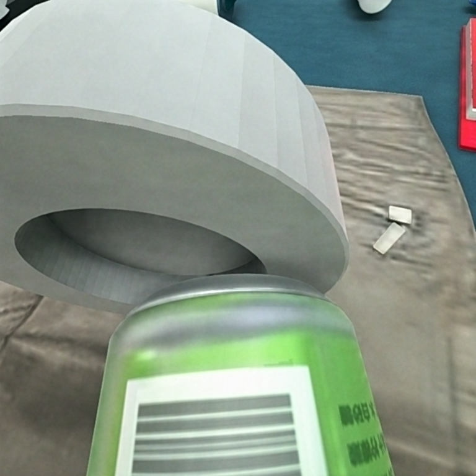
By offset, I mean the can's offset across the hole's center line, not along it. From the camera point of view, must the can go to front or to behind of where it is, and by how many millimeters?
To front, 3.3 mm
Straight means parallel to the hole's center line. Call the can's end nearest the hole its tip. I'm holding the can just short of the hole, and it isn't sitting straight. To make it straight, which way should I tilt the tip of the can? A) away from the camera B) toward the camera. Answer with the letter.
B
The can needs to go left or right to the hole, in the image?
Left
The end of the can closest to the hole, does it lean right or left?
It leans left.
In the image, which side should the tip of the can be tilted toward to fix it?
Right
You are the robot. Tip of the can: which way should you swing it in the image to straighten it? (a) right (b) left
a
